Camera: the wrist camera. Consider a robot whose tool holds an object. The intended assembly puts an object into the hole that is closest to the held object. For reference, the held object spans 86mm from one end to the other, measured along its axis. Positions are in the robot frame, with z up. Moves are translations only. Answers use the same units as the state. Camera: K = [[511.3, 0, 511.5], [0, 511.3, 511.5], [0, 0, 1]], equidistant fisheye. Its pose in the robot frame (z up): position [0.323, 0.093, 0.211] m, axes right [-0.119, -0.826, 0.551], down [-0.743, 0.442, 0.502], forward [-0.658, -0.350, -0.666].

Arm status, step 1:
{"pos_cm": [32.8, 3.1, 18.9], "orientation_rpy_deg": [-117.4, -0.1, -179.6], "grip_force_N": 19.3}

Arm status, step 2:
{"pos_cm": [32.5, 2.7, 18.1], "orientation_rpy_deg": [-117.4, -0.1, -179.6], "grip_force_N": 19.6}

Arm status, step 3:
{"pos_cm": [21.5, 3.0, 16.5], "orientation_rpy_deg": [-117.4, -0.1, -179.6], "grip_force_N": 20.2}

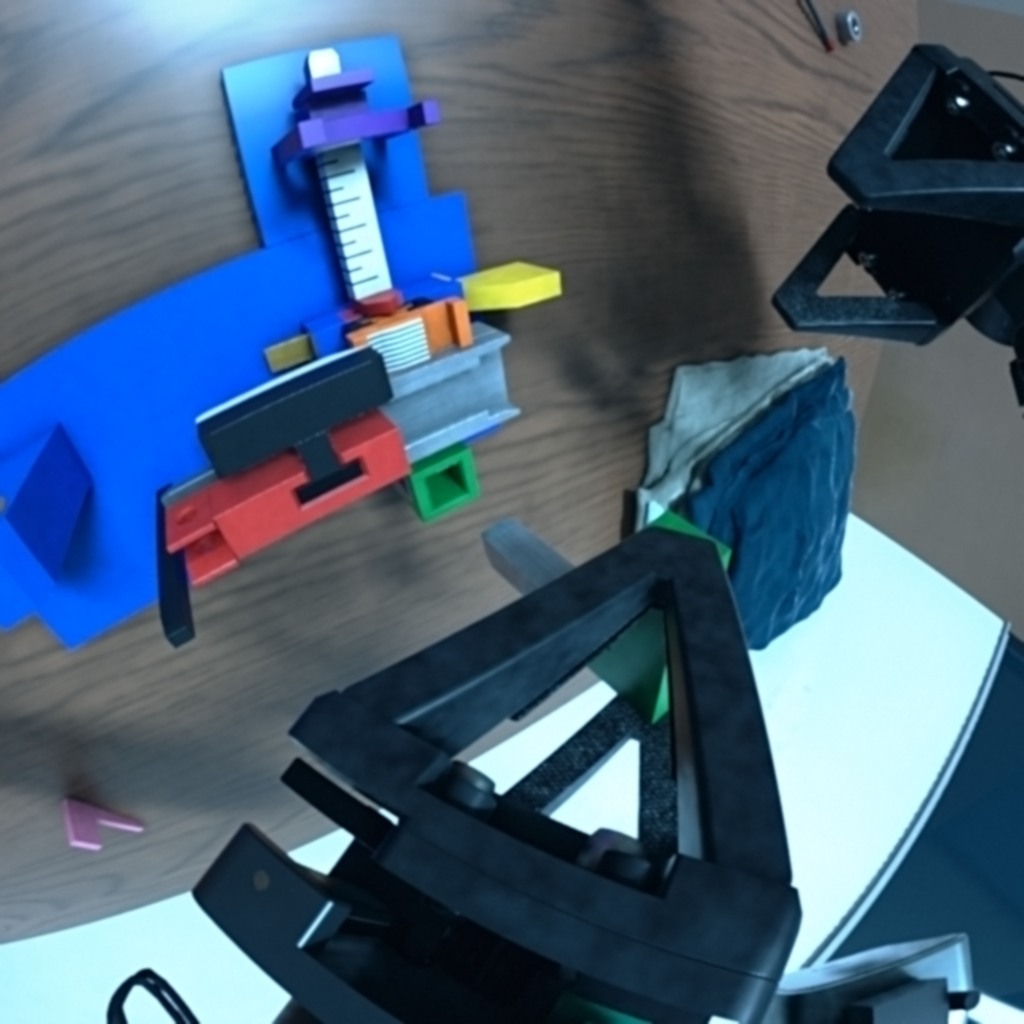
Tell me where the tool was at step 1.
[32.8, 3.1, 18.9]
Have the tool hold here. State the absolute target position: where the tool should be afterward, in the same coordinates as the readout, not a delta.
[21.5, 3.0, 16.5]
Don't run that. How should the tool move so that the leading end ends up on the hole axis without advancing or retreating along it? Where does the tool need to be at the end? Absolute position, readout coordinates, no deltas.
[22.4, 3.4, 16.5]
